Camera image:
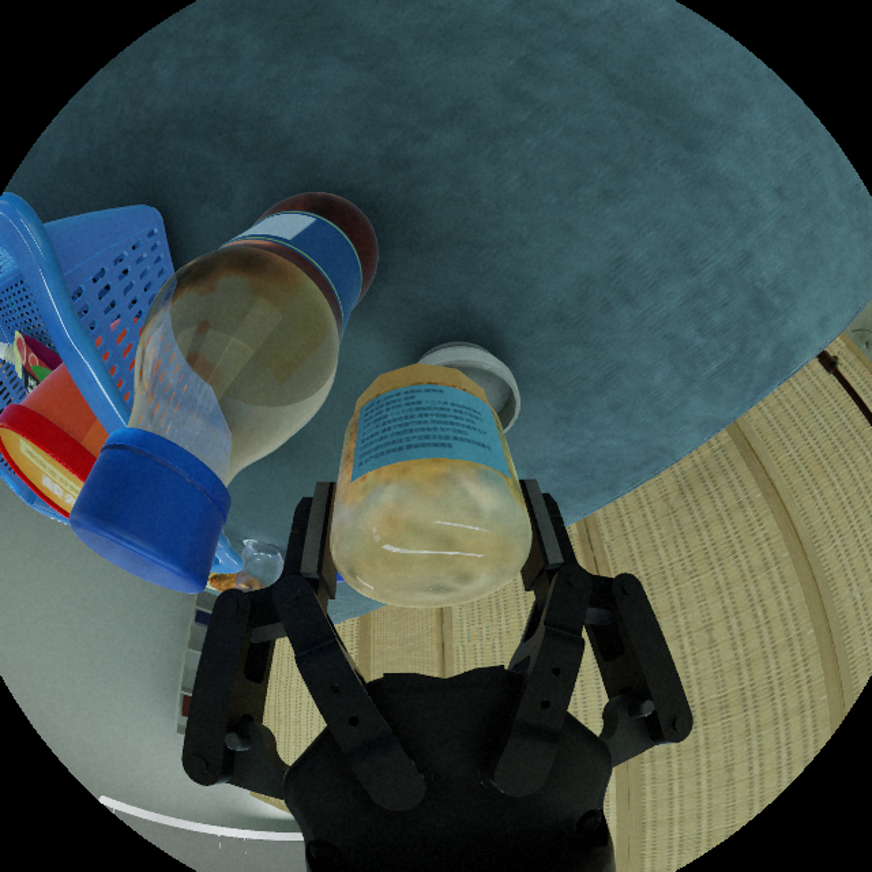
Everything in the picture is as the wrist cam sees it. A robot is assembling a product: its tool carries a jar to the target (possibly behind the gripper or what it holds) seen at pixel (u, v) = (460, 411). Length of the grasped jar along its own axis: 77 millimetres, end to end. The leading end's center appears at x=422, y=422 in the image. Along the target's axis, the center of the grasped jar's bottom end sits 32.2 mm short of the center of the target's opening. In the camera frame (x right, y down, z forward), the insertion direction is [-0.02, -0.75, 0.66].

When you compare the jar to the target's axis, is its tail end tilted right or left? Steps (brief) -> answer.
Leading end at x=422, y=422
50 mm back along its center line: x=429, y=516
If it were straight, that would be at x=421, y=522
The difference has a component of 8.6 px right
At about 2.78 px/mm, that's 8.6 / 2.78 = 3.1 mm
Its tail end leans asin(3.1 / 50) = 4° that way, so its leading end points left
Final answer: right

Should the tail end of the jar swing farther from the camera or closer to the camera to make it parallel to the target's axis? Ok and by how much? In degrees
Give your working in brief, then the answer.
If it were straight, the jar would be seen about 46° from end-on
It's seen about 41° from end-on
Its tail end leans 46 - 41 = 5° closer to the camera, so its leading end points farther from the camera
Final answer: 5 deg farther

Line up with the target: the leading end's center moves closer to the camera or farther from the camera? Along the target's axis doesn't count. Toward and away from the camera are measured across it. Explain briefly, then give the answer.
Leading end at x=422, y=422, target at x=460, y=411
Gap along the axis ≈ 32.2 mm
Pushed straight in, it lands at x=423, y=378
Its miss has a component of 34.4 px closer to the camera
Scale that way ≈ 1.37 px/mm
Offset = 34.4 / 1.37 = 25.1 mm
Final answer: farther
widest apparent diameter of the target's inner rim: 112 px
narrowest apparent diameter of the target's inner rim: 80 px
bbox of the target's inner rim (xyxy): [404, 366, 516, 447]
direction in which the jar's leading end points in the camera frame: [-0.07, -0.68, 0.73]
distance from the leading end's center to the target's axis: 31.6 mm
